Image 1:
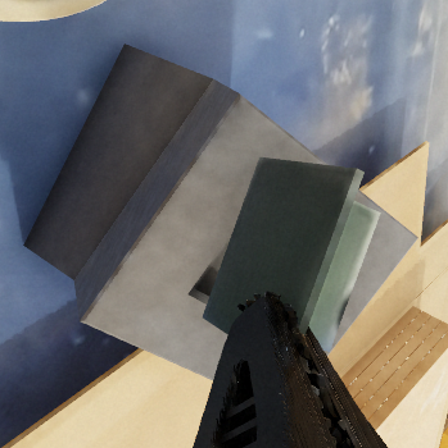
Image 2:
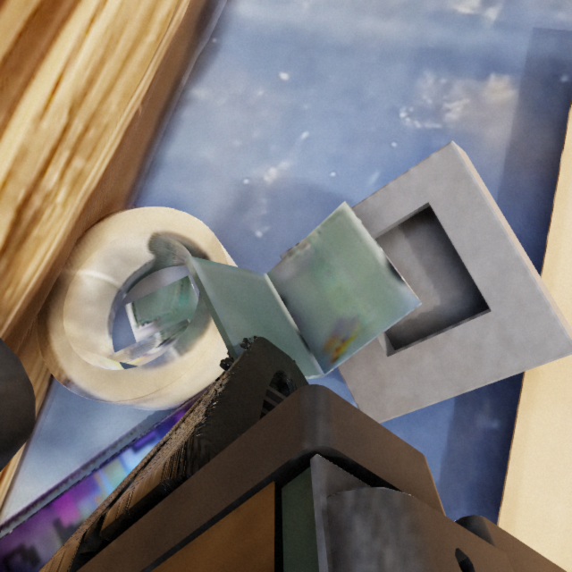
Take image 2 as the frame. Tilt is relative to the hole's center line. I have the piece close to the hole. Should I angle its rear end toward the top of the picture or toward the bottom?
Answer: Bottom
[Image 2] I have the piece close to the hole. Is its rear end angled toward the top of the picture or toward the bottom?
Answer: Top
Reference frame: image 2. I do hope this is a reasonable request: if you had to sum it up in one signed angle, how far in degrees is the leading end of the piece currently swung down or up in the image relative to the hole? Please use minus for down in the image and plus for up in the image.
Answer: -14°
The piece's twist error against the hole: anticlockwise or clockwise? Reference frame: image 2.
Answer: The twist error is anticlockwise.
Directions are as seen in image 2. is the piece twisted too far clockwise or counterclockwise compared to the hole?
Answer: counterclockwise
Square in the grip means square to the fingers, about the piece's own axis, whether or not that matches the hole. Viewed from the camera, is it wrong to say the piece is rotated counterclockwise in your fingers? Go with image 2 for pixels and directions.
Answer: Yes
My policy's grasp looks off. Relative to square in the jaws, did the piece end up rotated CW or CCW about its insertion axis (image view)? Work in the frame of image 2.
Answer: CW
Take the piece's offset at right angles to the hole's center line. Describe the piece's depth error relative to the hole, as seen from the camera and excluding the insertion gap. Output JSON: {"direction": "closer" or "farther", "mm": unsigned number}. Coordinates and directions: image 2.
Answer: {"direction": "farther", "mm": 15.7}
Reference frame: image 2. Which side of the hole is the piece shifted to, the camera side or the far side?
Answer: The far side, 15.7 mm.
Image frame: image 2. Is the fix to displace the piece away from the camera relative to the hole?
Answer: No
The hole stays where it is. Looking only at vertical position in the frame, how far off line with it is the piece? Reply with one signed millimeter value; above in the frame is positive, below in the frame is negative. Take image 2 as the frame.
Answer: +7.2 mm
